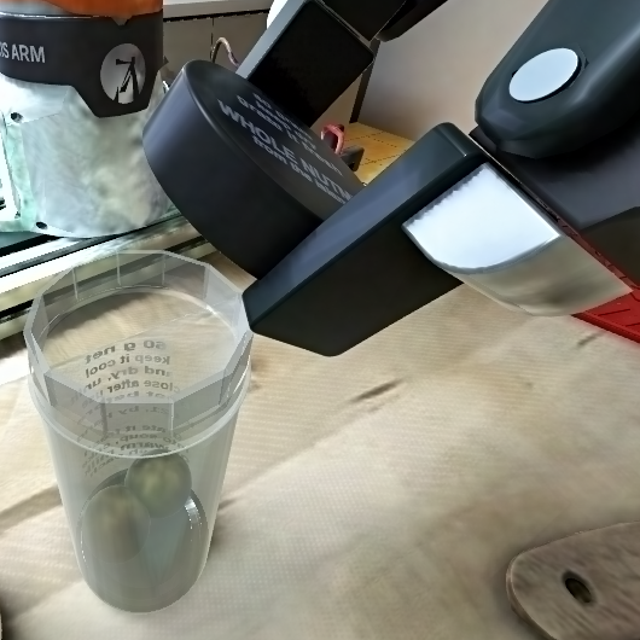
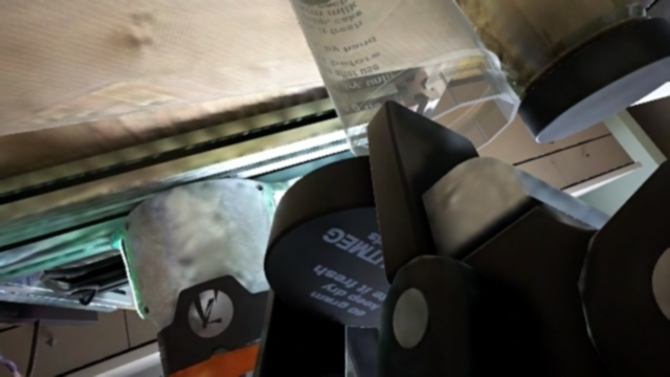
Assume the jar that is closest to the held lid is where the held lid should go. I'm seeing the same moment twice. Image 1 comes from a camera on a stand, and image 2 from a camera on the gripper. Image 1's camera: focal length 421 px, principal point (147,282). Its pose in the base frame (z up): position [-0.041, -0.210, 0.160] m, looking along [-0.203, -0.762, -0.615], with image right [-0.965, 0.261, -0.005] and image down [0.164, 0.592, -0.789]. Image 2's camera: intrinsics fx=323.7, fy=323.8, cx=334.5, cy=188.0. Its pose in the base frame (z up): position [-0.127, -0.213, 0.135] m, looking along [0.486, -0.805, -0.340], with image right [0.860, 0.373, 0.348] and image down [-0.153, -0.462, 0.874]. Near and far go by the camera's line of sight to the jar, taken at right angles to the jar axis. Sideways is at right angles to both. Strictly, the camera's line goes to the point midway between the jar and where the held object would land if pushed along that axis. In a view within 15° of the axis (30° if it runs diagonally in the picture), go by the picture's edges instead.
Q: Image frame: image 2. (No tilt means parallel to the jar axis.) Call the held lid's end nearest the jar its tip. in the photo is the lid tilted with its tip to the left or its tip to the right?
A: right
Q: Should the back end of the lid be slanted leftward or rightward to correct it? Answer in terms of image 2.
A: It should be slanted rightward.
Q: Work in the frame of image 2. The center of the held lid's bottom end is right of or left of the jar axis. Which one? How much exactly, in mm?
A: Left, 25.0 mm
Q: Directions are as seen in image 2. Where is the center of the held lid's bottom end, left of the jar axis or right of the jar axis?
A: Left
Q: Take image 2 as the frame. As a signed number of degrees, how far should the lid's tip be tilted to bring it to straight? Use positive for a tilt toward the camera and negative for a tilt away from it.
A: +32°
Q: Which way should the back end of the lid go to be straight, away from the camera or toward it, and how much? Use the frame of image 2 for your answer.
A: Away from the camera, 32 degrees.
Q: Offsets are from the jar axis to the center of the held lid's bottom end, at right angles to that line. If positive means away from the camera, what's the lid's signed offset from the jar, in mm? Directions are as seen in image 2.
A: -10.5 mm
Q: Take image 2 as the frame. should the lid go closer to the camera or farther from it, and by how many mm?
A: farther from the camera, 10.5 mm
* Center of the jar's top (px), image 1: (139,311)
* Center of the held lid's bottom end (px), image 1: (246,199)
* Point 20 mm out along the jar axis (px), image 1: (137,222)
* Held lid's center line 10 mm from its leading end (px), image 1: (282,161)
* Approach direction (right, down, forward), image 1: [0.00, 0.79, 0.61]
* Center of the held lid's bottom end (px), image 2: (375,233)
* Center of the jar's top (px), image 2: (440,148)
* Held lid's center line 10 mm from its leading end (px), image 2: (377,267)
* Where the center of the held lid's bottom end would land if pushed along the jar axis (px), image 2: (351,177)
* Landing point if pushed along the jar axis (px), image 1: (236,264)
